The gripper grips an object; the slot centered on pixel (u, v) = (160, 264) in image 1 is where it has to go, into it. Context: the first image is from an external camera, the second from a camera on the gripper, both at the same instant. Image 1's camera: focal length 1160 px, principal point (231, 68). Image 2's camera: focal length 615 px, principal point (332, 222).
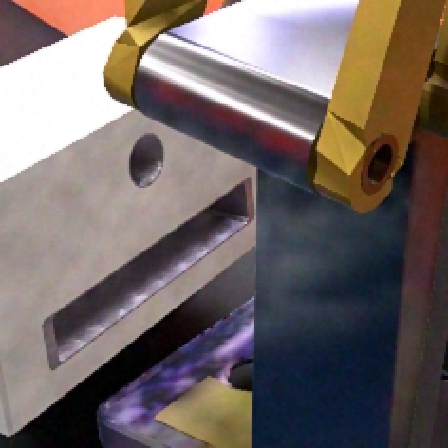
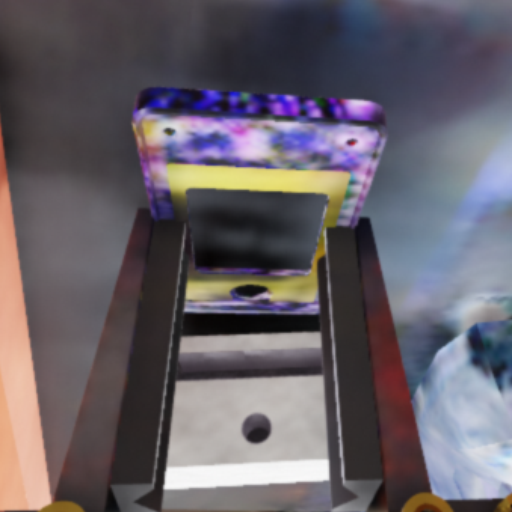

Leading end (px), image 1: (187, 356)
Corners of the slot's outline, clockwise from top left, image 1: (51, 317), (244, 181), (248, 221), (59, 363)
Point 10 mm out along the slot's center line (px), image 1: (204, 277)
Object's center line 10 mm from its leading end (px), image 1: (228, 372)
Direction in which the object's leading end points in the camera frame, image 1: [-0.76, -0.13, 0.64]
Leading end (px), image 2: (250, 305)
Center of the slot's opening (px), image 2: (256, 364)
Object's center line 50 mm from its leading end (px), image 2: (254, 234)
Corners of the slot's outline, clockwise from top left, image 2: (173, 354), (338, 348), (339, 373), (171, 380)
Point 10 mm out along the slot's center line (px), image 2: (255, 353)
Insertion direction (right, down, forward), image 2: [-0.06, 0.52, 0.85]
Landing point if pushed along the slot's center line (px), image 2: (250, 307)
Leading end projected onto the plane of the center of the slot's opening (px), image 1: (180, 354)
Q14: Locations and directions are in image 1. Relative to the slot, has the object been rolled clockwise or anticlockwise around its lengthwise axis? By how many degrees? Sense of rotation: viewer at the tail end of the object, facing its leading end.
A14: Clockwise, 1°
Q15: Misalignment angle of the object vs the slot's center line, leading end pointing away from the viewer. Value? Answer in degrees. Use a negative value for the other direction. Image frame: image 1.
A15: 4
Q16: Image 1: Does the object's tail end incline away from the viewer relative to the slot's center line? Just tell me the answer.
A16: No
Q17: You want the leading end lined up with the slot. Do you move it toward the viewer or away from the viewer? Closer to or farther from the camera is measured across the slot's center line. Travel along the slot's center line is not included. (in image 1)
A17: Toward
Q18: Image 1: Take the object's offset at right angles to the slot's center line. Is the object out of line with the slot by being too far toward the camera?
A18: No
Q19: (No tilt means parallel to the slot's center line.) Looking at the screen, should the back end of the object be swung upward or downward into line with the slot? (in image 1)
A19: upward
